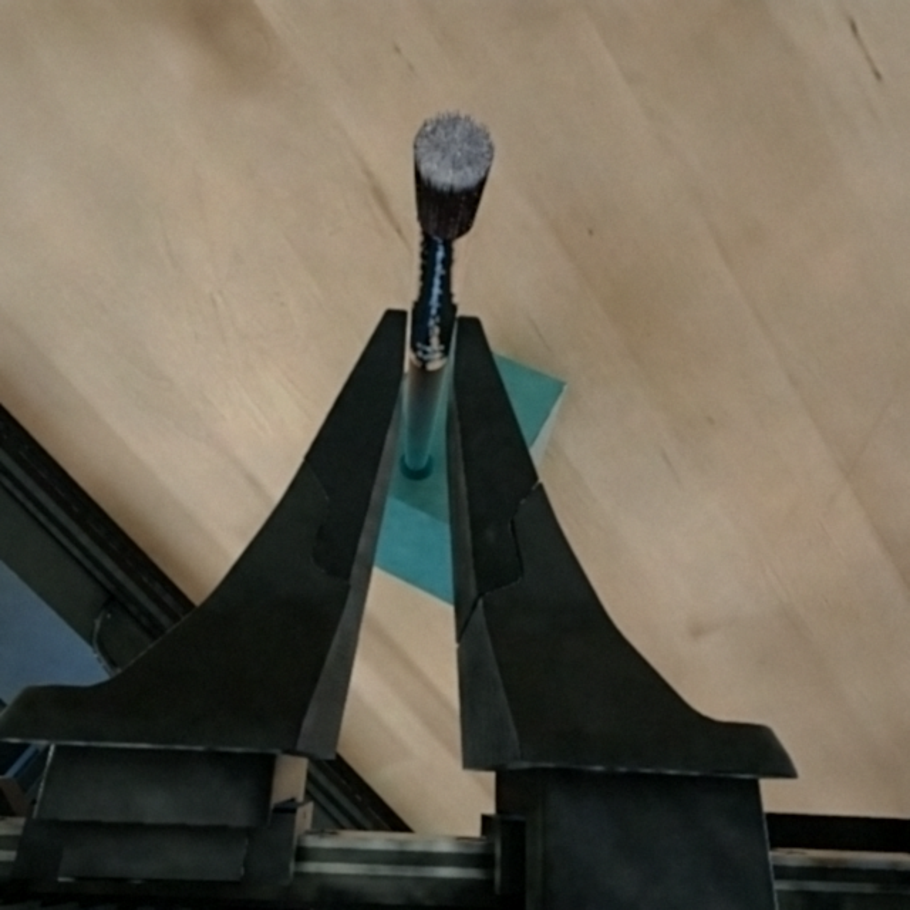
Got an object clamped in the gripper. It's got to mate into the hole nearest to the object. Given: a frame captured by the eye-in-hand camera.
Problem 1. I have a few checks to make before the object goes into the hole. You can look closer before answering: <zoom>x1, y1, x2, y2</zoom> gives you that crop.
<zoom>320, 350, 480, 510</zoom>
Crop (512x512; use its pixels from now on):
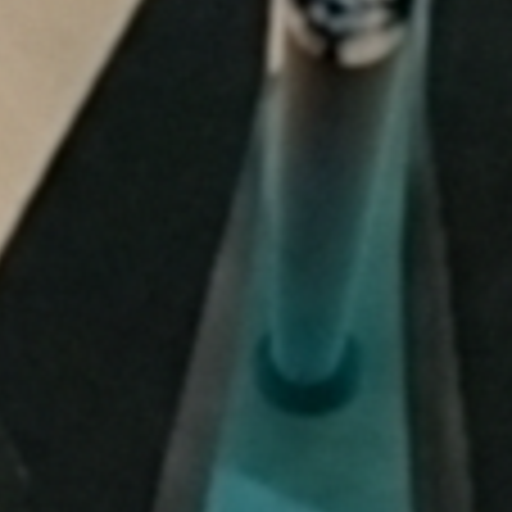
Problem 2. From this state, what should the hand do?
Tilt the object's back end 21° away from the camera, pivoting on its leading end. Then slide it straight in.
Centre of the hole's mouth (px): (308,367)
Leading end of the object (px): (305,354)
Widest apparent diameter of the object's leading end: 67 px
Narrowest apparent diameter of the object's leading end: 65 px
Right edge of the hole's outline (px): (367,371)
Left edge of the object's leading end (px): (272,351)
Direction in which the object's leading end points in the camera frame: [-0.09, 0.25, 0.96]
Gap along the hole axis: 2.6 mm
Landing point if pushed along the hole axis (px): (304,369)
